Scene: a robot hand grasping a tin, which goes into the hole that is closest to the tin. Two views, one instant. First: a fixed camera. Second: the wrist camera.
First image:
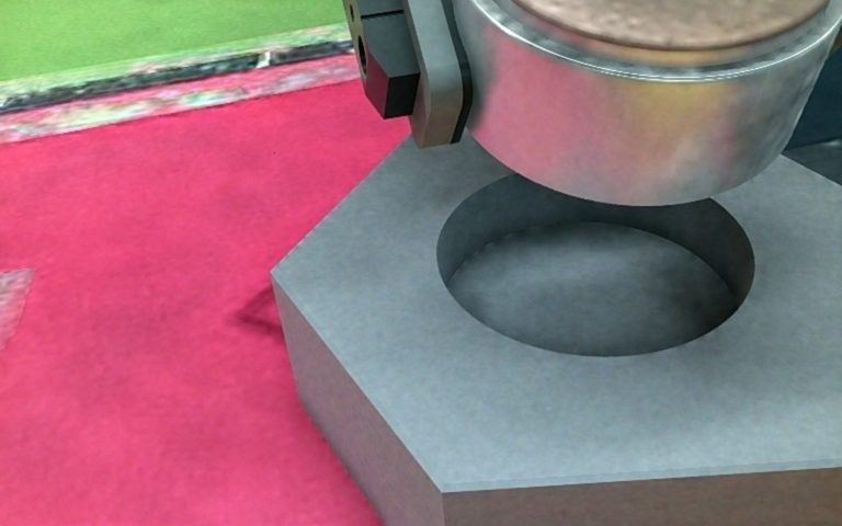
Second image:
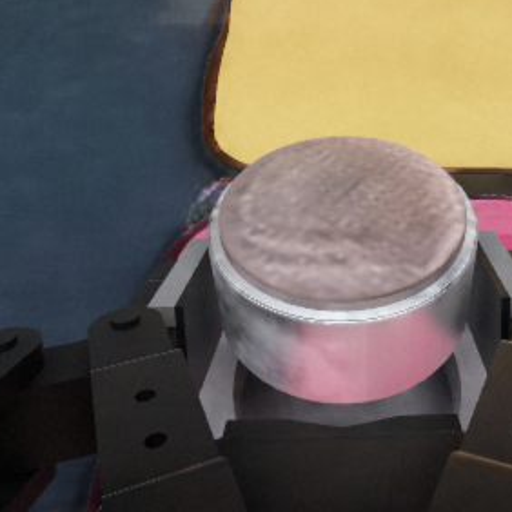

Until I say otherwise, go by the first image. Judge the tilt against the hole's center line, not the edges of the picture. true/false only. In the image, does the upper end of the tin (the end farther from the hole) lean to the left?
false

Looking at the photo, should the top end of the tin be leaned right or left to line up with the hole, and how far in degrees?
Left, 6.2°

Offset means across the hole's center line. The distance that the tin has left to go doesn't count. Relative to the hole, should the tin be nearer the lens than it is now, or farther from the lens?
Farther

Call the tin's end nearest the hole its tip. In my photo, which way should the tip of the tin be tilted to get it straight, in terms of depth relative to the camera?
Toward the camera

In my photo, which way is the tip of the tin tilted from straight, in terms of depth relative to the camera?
Away from the camera

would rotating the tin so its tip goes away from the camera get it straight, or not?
no

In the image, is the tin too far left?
No
